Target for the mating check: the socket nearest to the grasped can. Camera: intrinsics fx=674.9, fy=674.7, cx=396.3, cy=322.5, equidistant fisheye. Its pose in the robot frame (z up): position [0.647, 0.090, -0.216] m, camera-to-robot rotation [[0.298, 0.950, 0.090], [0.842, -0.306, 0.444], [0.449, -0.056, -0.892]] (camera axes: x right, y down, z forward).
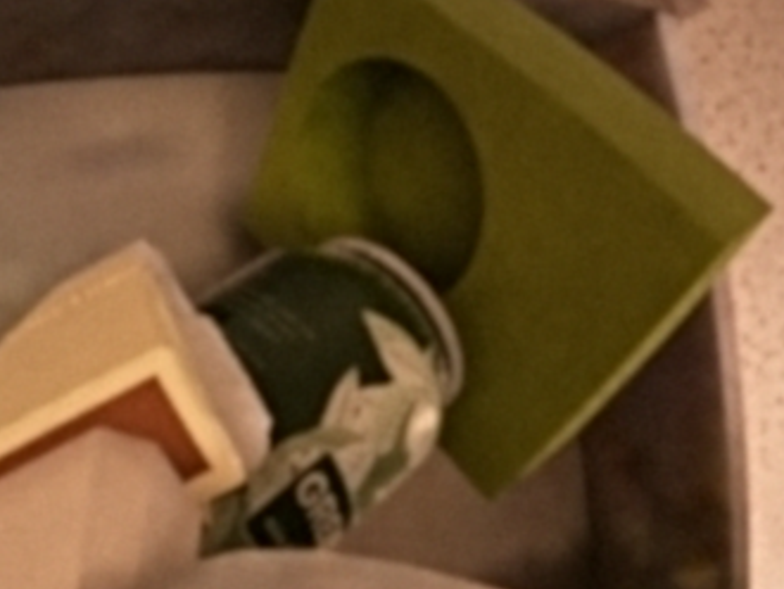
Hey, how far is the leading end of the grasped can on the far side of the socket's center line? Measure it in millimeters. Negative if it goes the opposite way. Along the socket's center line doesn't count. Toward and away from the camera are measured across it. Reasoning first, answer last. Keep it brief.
Leading end at (382, 326), socket at (378, 185)
Gap along the axis ≈ 8.1 mm
Pushed straight in, it lands at (402, 317)
Its miss has a component of 19.7 px away from the camera
Scale that way ≈ 2.52 px/mm
Offset = 19.7 / 2.52 = 7.8 mm
=> +7.8

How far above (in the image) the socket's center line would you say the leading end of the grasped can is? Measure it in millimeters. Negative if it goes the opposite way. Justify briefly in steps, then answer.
Leading end at (382, 326), socket at (378, 185)
Gap along the axis ≈ 8.1 mm
Pushed straight in, it lands at (402, 317)
Its miss has a component of 133.1 px down in the image
Scale that way ≈ 3.64 px/mm
Offset = 133.1 / 3.64 = 36.6 mm
=> -36.6

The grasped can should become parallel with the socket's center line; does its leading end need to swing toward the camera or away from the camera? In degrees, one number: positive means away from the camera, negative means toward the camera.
+6

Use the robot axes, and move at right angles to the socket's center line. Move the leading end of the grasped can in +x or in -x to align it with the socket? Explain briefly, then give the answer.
Move down in the image ≈ -36.5 mm, along [1.00, 0.02, 0.00]
Move away from the camera ≈ -7.8 mm, along [0.01, -0.27, -0.96]
x: -36.5 × 1.0 + -7.8 × 0.01 = -36.6 mm
=> -x

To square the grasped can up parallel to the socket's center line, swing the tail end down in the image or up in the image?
up

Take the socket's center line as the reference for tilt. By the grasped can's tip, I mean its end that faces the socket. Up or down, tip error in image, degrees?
Up 13°

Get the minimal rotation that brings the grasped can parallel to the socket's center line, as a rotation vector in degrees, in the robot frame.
[-5, -4, -13]

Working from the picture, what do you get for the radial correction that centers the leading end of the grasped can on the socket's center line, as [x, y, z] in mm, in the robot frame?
[-36.6, 1.3, 7.5]

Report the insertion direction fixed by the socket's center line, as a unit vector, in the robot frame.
[-0.02, 0.96, -0.27]

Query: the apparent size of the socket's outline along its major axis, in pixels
256 px

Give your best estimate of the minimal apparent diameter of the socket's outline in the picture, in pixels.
182 px

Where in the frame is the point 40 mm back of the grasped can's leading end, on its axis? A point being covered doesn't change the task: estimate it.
(274, 412)

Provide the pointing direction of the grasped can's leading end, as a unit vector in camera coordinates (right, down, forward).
[0.65, -0.52, 0.55]
